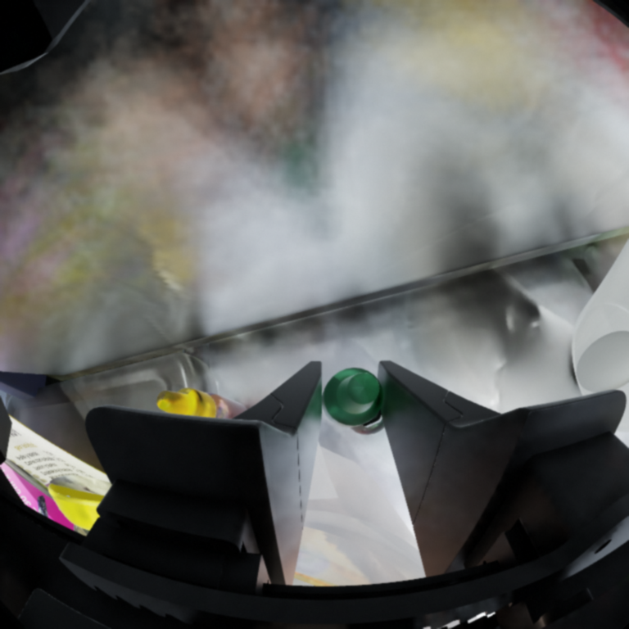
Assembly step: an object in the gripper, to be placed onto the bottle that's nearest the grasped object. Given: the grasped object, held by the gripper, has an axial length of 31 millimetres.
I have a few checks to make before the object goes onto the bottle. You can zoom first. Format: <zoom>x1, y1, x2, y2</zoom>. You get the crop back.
<zoom>270, 330, 400, 460</zoom>
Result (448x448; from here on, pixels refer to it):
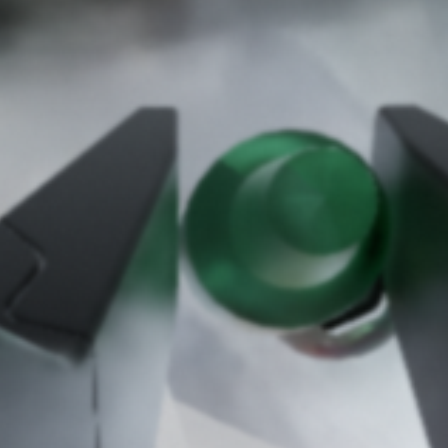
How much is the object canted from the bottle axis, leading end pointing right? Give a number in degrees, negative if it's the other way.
-14
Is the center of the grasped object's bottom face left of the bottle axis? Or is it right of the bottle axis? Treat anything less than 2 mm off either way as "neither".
Left
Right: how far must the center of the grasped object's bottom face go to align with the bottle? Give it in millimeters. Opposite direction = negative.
4.6
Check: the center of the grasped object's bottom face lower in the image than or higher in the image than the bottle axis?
Higher
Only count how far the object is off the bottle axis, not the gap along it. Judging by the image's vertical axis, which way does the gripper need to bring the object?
Down
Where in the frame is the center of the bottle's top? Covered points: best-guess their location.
(326,262)
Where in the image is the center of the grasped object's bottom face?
(272,242)
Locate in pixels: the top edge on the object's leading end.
(270,149)
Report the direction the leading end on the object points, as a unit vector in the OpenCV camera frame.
[0.02, 0.40, 0.92]
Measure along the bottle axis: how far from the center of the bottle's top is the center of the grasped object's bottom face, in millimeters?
Can't tell exactly when looking along the axis: probably 9 to 23 mm. A look from the side would help.
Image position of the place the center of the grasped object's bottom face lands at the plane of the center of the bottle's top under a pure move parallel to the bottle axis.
(287,254)
